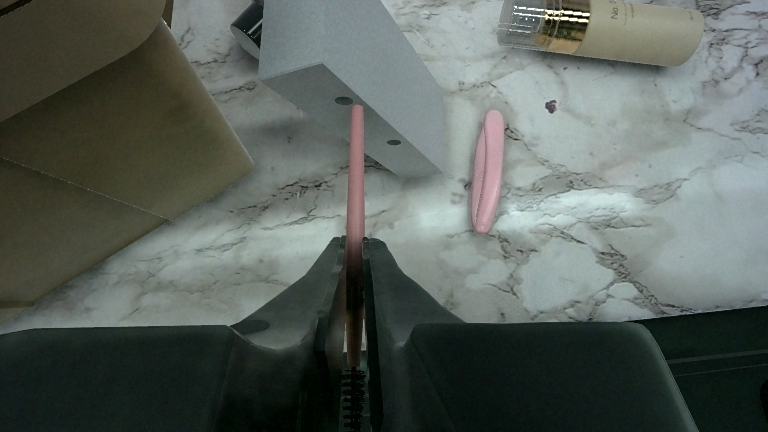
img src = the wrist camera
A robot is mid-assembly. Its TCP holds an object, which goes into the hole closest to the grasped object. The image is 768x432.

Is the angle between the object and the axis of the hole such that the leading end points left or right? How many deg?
1 degree left
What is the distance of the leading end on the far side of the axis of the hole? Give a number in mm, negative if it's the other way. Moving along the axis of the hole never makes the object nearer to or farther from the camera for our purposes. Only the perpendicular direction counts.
-2.1
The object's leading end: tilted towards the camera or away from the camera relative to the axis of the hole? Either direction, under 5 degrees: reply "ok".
ok
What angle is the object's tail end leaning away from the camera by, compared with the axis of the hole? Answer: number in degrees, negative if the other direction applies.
-1
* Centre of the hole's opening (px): [344, 101]
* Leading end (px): [357, 106]
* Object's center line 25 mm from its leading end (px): [356, 167]
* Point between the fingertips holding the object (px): [354, 236]
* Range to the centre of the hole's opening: 17.2 cm
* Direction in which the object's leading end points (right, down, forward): [0.00, -0.97, 0.22]
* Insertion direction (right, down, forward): [0.01, -0.98, 0.21]
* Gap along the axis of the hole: 3.0 mm
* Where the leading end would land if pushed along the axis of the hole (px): [357, 99]
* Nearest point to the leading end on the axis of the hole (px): [343, 108]
